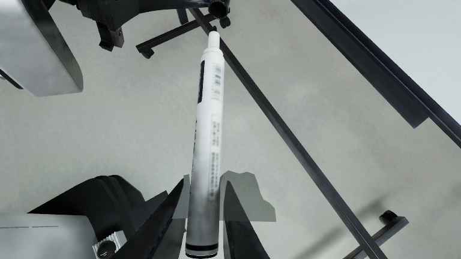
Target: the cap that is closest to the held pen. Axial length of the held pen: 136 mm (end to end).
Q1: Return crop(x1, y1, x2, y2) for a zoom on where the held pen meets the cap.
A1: crop(170, 0, 270, 100)
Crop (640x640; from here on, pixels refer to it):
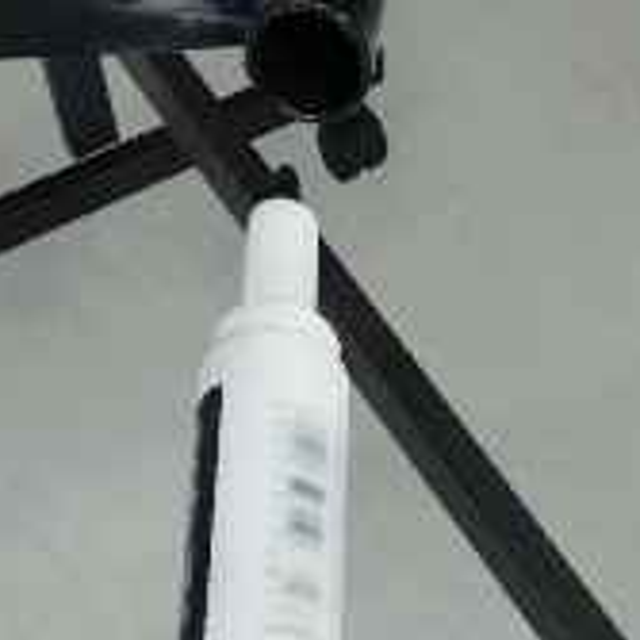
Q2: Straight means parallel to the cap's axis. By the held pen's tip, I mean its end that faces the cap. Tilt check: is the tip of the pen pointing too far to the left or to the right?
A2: left
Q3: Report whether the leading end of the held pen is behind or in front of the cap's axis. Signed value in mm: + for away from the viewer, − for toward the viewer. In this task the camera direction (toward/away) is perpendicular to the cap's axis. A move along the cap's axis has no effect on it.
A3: 1.8
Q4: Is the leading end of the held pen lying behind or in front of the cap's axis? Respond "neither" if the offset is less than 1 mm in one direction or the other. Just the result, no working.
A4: behind
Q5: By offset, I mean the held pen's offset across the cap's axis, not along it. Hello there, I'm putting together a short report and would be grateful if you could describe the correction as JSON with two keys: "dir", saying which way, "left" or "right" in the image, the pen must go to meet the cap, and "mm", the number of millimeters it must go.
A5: {"dir": "left", "mm": 0.6}
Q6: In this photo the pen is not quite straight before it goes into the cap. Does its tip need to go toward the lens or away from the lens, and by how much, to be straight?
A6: Away from the lens, 3°
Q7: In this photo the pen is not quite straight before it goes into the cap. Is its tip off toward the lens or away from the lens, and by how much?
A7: Toward the lens, 3°
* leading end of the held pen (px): (286, 167)
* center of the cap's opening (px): (307, 65)
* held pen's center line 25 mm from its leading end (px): (275, 363)
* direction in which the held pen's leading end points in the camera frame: [0.02, -0.95, 0.30]
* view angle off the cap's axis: 37°
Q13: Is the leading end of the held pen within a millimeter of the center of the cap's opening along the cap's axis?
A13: no
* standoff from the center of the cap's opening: 13.6 mm
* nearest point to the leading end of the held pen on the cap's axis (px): (284, 151)
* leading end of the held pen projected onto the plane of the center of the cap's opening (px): (309, 81)
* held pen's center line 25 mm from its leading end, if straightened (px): (240, 343)
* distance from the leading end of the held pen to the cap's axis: 1.9 mm
